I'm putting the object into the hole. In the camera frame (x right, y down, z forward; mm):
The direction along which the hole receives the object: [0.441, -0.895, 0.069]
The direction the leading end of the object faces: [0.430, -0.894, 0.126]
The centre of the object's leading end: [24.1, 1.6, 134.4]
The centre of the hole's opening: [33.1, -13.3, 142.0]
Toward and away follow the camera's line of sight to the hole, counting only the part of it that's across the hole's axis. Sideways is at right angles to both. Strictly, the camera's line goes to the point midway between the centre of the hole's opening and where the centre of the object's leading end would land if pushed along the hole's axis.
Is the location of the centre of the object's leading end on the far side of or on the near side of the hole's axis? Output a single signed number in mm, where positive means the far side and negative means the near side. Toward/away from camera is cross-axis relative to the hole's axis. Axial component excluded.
-6.5

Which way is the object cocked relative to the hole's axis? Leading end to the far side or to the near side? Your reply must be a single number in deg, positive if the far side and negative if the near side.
3

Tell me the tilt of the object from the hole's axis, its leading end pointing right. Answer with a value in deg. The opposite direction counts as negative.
-1
